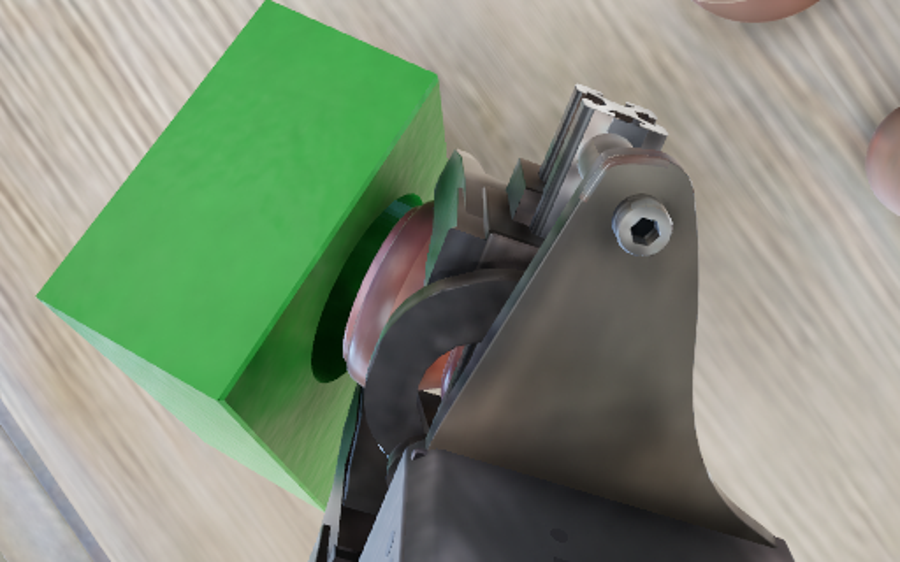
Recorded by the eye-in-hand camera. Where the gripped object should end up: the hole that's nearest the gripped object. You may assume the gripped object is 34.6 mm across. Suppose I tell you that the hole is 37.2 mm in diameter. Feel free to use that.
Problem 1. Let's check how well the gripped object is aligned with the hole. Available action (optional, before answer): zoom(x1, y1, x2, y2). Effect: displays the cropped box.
zoom(180, 30, 570, 420)
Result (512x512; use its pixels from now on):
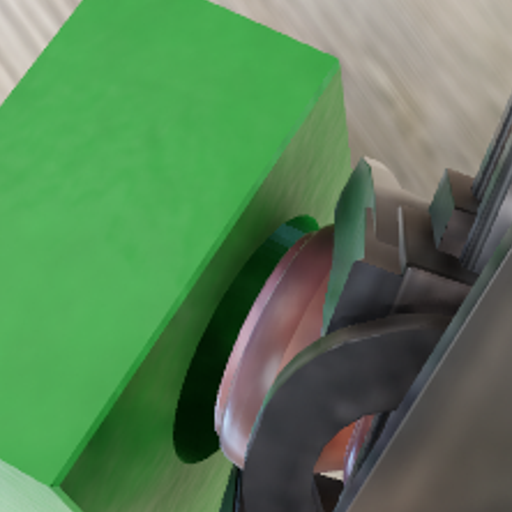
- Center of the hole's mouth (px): (251, 341)
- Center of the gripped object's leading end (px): (268, 333)
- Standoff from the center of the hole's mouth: 3.2 mm
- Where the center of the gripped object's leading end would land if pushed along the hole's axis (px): (247, 323)

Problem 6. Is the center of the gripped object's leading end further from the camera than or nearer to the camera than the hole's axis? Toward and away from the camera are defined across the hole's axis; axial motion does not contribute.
Nearer

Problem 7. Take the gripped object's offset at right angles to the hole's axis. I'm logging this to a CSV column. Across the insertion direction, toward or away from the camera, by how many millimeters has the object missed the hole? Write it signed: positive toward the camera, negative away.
5.1

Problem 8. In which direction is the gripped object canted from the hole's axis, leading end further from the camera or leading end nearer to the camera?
Nearer

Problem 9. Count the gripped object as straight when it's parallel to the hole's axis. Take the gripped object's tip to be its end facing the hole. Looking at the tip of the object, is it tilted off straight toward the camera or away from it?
Toward

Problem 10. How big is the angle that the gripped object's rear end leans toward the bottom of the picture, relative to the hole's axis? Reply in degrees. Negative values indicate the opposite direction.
-1.9

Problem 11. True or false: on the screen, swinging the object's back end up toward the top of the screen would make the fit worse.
True

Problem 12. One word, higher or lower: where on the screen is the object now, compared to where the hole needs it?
higher
